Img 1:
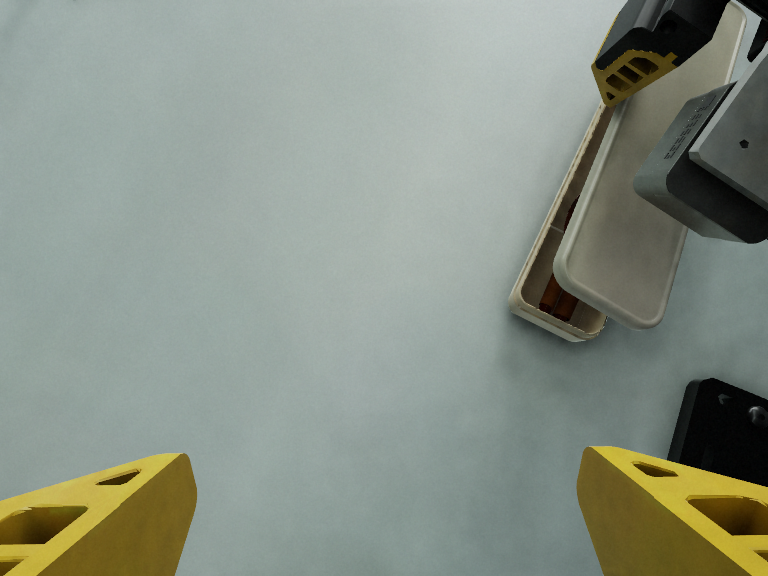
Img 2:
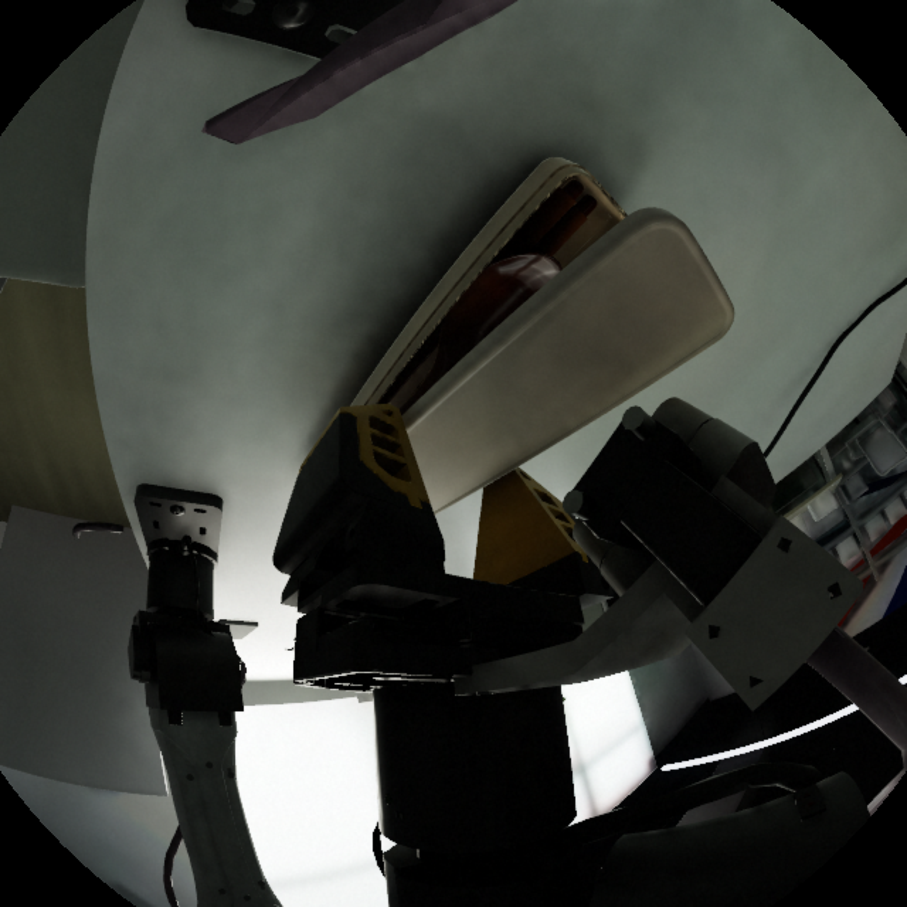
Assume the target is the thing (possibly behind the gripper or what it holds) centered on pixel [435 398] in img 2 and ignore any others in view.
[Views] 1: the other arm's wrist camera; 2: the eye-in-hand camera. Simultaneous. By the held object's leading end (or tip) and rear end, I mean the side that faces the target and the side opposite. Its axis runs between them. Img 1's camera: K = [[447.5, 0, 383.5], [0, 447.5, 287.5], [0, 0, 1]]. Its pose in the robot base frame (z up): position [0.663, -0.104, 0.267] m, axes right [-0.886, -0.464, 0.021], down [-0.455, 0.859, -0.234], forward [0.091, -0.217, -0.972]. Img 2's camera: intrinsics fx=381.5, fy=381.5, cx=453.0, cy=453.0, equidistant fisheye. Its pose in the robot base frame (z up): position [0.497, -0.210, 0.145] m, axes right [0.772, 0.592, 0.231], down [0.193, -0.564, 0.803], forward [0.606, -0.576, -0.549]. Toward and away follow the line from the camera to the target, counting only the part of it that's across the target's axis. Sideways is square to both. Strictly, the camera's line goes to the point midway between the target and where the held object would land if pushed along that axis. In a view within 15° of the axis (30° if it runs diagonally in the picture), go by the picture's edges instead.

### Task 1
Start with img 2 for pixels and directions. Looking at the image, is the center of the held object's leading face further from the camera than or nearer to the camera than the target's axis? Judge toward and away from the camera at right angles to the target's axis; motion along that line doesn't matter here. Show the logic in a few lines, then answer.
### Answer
Img 2: leading end at (450, 446), target at (435, 398)
Img 1: leading end at (659, 127), target at (628, 153)
Let g be the gap along the axis, d the offset away from img 2's camera, and s the offset to the right in img 2
s ≈ 0.5 mm
In img 2 it looks 20.7 mm out along the axis: 0.74 g + 0.67 d = 20.7
In img 1 it looks 1.7 mm across the axis (down is positive): -0.91 d - 0.41 s = 1.7
Solving: g = 29.9 mm, d = -2.1 mm
Answer: Nearer
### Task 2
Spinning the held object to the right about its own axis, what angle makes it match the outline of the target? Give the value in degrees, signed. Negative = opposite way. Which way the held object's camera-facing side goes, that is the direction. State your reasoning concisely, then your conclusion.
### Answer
Across its leading end, its midline runs from (394, 421) to (497, 466)
Matched to the target, that would run from (394, 422) to (498, 466)
So it's rolled about 1° to the right
Answer: -1
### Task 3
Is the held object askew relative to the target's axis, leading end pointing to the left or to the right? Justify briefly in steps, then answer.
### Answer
Leading end at (450, 446)
10 mm back along its center line: (451, 466)
If it were straight, that would be at (456, 465)
The difference has a component of 5.2 px to the left
At about 2.48 px/mm, that's 5.2 / 2.48 = 2.1 mm
Its rear end leans asin(2.1 / 10) = 12° that way, so its leading end points to the right
Answer: Right
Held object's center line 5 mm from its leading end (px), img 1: (667, 122)
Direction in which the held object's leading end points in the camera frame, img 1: [-0.23, 0.27, 0.93]
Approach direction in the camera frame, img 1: [-0.02, 0.23, 0.97]
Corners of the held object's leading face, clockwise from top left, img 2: (299, 519), (658, 189), (733, 312), (375, 540)
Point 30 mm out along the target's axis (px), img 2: (450, 449)
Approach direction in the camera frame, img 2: [-0.23, -0.80, 0.55]
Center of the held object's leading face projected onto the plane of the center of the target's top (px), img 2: (436, 395)
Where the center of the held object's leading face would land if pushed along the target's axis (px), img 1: (629, 156)
